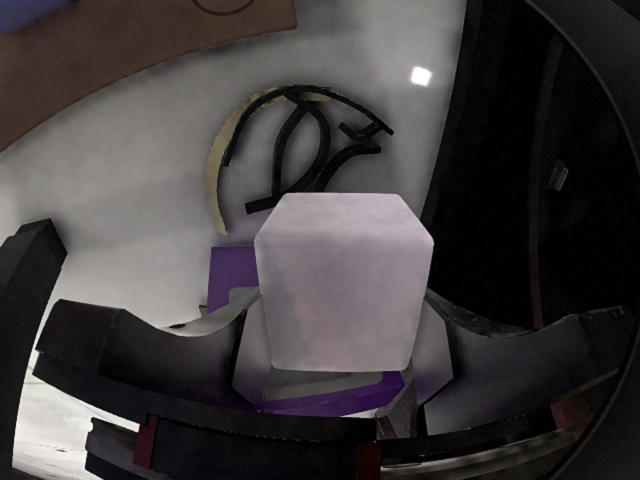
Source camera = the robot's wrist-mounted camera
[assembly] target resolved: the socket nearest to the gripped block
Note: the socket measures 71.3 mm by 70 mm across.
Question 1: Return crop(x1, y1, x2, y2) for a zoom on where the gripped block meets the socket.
crop(180, 120, 520, 460)
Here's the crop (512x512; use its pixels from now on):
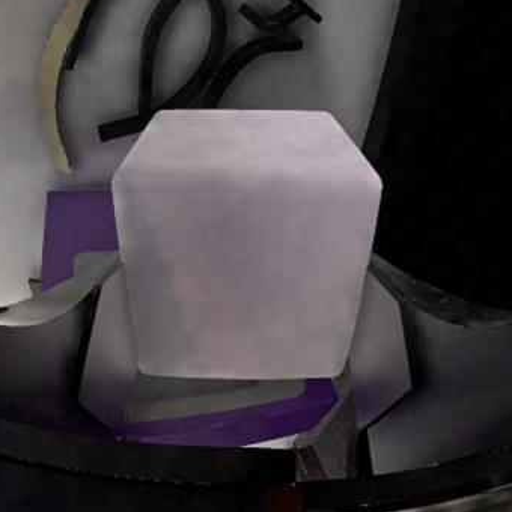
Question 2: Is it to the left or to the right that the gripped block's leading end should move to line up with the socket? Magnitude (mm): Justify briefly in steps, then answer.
Leading end at (240, 317), socket at (179, 321)
Gap along the axis ≈ 15.2 mm
Pushed straight in, it lands at (234, 338)
Its miss has a component of 57.2 px to the right
Scale that way ≈ 2.41 px/mm
Offset = 57.2 / 2.41 = 23.7 mm
=> 23.7 mm left
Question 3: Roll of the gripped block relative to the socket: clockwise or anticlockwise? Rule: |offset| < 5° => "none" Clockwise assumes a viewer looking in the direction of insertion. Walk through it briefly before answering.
Across its leading end, its midline runs from (155, 315) to (325, 317)
Matched to the socket, that would run from (155, 332) to (318, 301)
So it's rolled about 17° clockwise
=> clockwise
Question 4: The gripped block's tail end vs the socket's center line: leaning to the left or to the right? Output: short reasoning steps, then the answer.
Leading end at (240, 317)
50 mm back along its center line: (244, 202)
If it were straight, that would be at (270, 225)
The difference has a component of 28.4 px to the left
At about 3.13 px/mm, that's 28.4 / 3.13 = 9.1 mm
Its tail end leans asin(9.1 / 50) = 10° that way, so its leading end points to the right
=> left
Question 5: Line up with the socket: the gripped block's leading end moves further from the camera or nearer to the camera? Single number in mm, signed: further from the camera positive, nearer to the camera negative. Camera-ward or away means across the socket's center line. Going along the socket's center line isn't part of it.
2.3
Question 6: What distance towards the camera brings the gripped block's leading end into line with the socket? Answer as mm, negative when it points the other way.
-2.3
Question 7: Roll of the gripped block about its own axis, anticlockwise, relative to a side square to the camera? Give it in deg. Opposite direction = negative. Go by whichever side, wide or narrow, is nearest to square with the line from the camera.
2
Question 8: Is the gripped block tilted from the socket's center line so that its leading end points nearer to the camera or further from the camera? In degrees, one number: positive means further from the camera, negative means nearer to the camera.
-13
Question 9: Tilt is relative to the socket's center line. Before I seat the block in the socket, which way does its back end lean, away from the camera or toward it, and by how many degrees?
Away from the camera, by 13 degrees.
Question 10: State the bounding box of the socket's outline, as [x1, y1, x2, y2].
[90, 254, 284, 405]
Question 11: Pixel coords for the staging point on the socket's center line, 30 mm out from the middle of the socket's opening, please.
(186, 276)
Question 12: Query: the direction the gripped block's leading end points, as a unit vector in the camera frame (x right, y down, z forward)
[0.01, 0.92, 0.39]
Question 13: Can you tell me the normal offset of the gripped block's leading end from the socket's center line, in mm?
23.9
